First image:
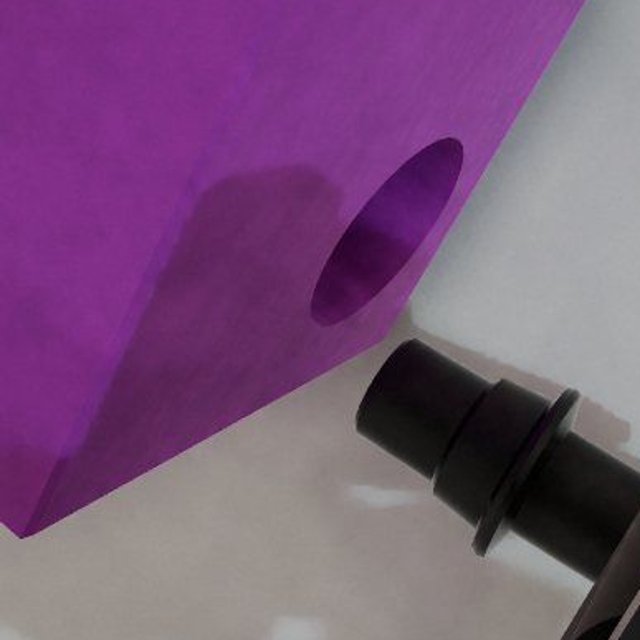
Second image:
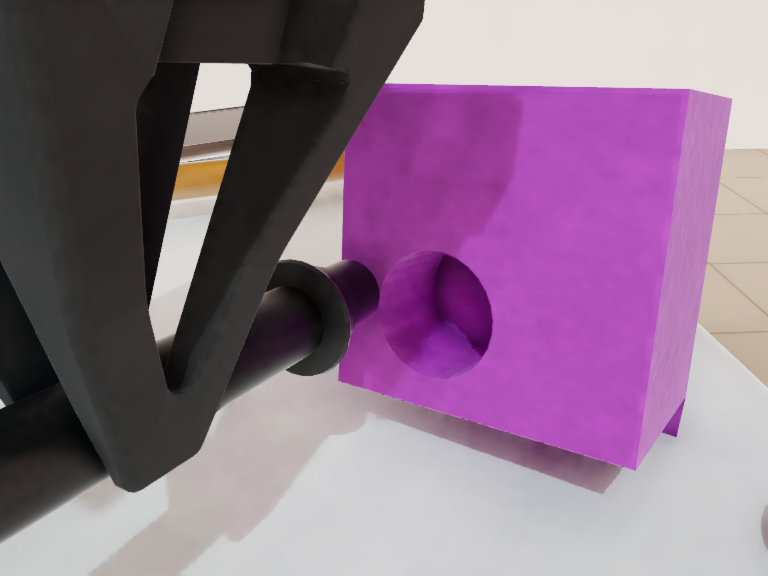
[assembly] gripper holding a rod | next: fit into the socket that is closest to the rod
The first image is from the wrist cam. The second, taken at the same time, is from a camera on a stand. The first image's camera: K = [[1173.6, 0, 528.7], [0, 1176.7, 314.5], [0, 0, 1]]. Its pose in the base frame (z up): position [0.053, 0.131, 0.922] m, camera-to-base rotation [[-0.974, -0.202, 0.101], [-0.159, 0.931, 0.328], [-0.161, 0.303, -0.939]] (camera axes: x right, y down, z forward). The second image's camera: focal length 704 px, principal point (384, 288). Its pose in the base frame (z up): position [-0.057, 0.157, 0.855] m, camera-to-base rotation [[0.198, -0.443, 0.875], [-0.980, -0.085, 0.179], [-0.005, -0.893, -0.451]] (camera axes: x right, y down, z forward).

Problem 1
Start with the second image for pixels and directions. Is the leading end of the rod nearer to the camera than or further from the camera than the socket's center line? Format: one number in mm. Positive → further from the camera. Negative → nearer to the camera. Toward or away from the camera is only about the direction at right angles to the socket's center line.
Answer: 11
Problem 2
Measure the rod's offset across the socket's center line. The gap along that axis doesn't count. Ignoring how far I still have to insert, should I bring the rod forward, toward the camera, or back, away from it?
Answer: I should bring it forward.
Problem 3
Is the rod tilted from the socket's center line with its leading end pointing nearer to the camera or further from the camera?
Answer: Further
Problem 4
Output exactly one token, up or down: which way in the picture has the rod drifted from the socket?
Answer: up
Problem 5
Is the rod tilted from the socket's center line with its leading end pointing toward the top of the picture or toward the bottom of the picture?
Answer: Up
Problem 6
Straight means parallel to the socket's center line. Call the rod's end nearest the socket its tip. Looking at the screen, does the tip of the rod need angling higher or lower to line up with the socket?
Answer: Lower
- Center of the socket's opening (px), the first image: (389, 234)
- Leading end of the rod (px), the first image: (383, 383)
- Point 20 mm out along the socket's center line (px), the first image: (505, 323)
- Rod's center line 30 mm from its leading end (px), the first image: (575, 501)
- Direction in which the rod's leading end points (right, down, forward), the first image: [-0.85, -0.50, 0.14]
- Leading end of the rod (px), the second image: (353, 289)
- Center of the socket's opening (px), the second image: (432, 315)
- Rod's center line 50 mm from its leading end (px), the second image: (208, 365)
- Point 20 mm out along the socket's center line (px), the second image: (386, 335)
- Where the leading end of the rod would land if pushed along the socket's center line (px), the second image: (380, 281)
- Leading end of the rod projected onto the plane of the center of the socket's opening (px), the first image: (318, 331)
